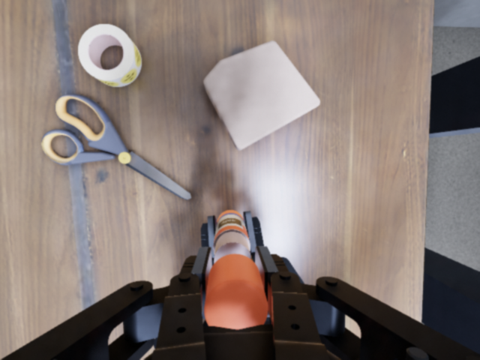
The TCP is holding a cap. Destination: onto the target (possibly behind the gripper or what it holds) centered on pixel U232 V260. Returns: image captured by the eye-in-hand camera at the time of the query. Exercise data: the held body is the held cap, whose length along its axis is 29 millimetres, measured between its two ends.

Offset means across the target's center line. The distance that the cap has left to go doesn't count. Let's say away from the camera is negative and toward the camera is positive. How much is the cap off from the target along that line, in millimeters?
+2 mm
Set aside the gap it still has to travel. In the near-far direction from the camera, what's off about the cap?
It's too near the camera.
